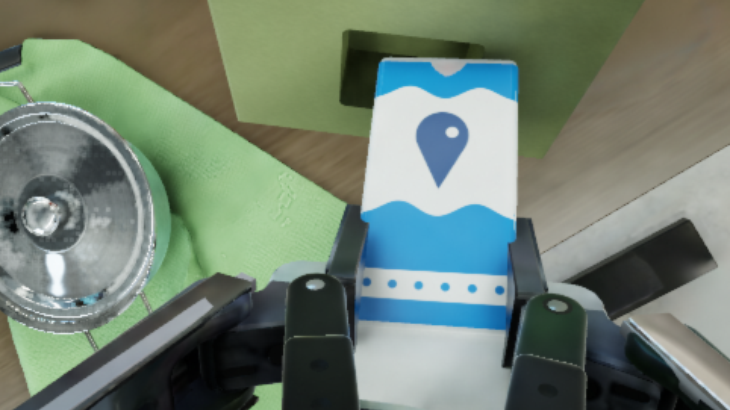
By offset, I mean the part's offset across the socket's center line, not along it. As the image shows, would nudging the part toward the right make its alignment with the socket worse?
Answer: Yes
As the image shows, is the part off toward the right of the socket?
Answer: Yes
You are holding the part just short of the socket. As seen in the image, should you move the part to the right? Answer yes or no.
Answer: No
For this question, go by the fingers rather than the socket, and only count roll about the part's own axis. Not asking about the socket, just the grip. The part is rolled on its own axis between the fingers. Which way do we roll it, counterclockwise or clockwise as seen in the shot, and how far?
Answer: Clockwise, 4.4°
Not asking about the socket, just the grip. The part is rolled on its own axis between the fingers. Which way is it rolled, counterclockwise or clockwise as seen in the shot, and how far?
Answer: Counterclockwise, 4.4°
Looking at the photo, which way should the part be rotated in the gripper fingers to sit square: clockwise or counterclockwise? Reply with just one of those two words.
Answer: clockwise
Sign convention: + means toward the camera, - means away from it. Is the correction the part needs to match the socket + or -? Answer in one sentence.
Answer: The correction is +.
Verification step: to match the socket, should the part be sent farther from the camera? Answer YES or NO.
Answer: NO
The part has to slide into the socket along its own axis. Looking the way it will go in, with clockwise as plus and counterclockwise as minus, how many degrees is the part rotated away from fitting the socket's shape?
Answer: -10.0°
